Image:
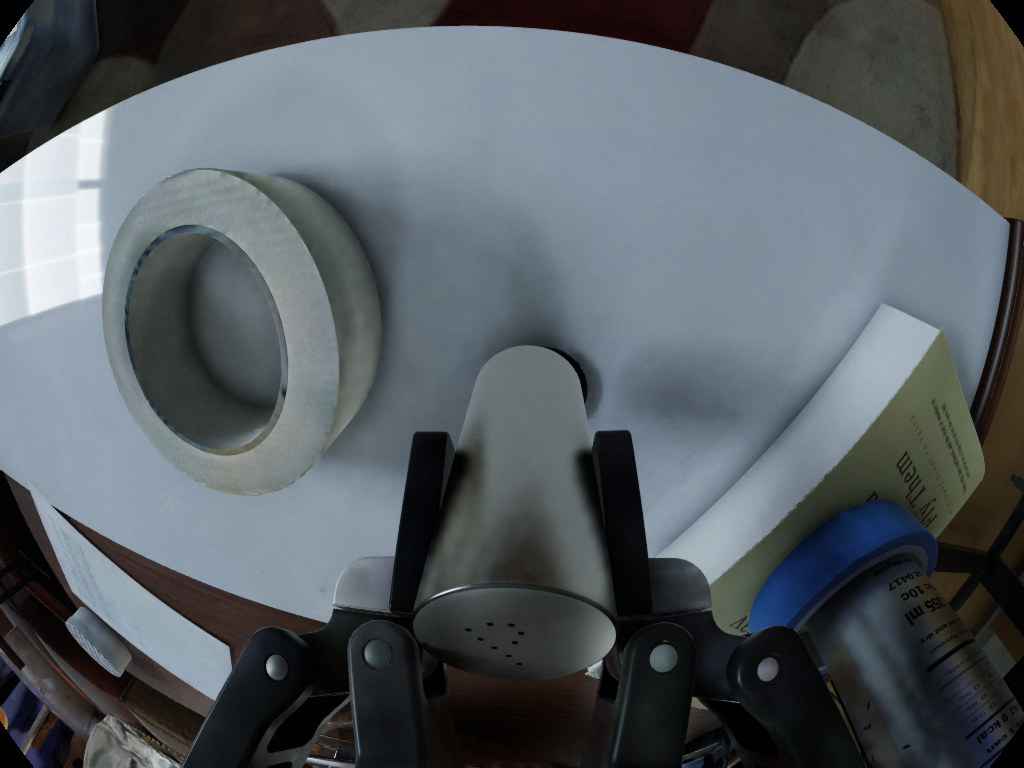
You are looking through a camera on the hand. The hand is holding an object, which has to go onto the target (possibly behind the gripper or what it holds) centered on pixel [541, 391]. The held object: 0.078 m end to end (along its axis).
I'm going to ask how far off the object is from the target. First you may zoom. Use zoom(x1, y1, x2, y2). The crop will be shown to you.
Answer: zoom(190, 220, 720, 750)
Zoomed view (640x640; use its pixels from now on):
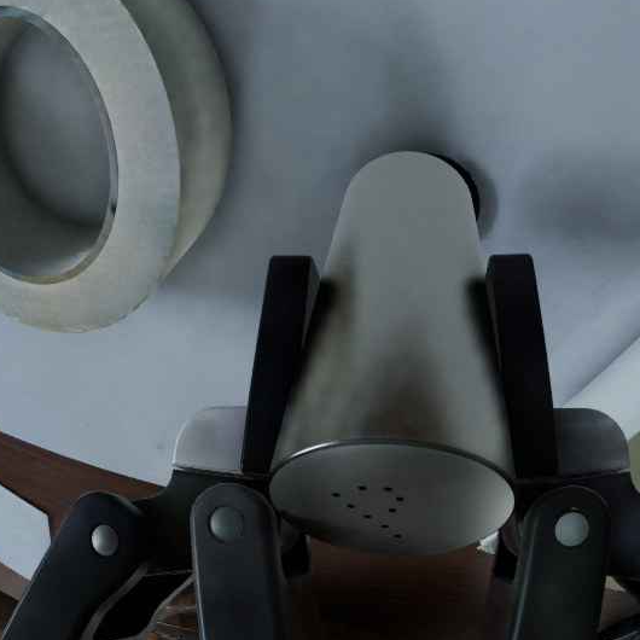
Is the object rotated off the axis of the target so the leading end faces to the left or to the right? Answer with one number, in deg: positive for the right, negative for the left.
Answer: +1
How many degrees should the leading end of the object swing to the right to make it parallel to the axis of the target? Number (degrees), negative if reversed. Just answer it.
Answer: -1
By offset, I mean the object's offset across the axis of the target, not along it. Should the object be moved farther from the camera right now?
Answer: Yes
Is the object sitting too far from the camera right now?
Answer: No
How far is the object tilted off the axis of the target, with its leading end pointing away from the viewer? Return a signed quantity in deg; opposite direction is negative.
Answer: -7
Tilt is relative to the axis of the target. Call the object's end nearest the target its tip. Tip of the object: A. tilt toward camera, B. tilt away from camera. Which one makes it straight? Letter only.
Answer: B
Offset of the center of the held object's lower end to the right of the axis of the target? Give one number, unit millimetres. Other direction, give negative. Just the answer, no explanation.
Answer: -4.2
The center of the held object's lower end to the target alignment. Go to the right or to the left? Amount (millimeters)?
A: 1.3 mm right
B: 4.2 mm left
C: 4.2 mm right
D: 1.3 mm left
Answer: C
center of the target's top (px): (424, 207)
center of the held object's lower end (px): (408, 211)
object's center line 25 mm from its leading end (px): (405, 271)
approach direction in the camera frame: [0.05, -0.35, 0.93]
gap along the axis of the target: 22.5 mm
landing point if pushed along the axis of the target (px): (409, 181)
